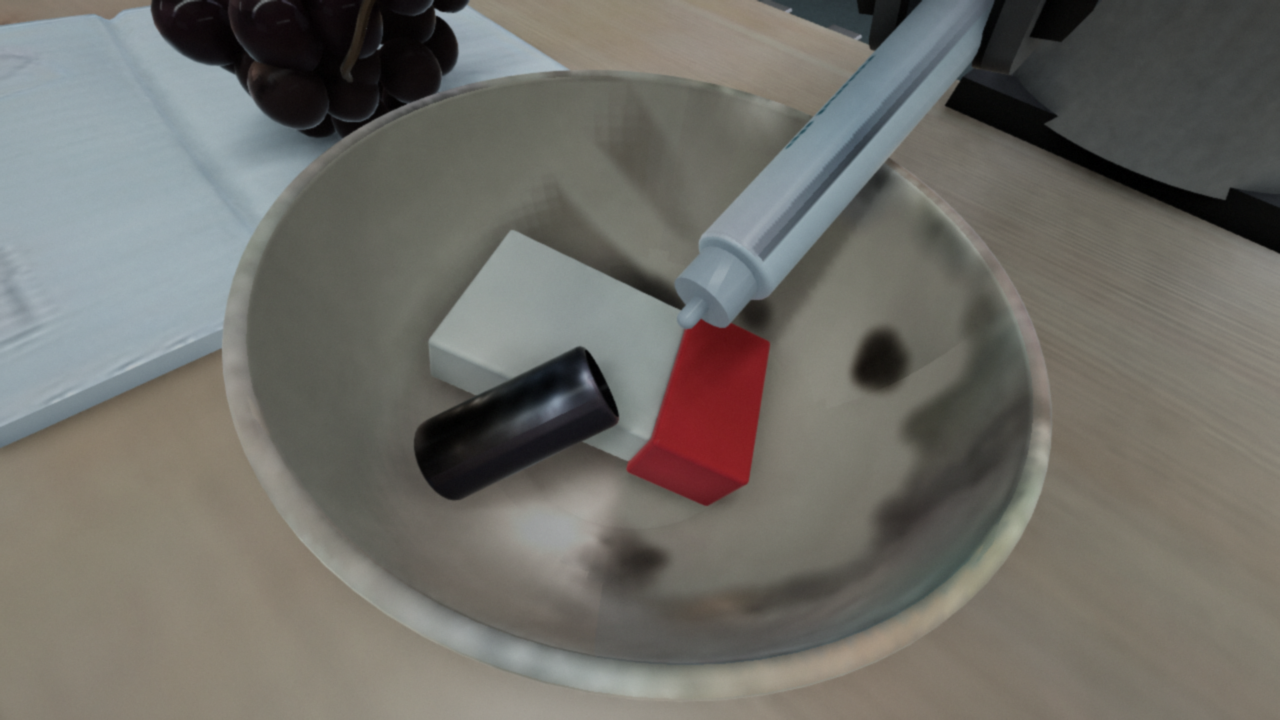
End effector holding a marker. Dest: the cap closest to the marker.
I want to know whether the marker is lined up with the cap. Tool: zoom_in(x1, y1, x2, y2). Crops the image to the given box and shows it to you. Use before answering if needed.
zoom_in(460, 40, 1010, 590)
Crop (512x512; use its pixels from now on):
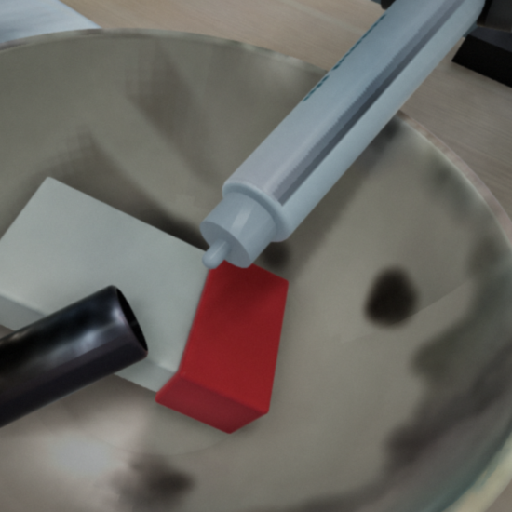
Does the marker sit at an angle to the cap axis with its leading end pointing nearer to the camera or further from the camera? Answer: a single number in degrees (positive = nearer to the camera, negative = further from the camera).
14
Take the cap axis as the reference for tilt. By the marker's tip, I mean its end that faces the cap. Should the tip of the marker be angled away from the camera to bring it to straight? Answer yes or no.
yes
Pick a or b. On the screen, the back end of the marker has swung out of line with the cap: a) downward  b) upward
b
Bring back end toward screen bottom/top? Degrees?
Toward screen bottom, 21°
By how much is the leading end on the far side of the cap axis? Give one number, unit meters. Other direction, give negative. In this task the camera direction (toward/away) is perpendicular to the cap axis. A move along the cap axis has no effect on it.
-0.004
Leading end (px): [205, 266]
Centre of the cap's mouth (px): [132, 319]
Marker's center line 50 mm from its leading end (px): [370, 83]
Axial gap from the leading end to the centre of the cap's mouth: 0.016 m
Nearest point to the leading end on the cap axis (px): [210, 281]
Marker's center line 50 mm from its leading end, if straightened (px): [472, 136]
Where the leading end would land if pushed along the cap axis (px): [122, 306]
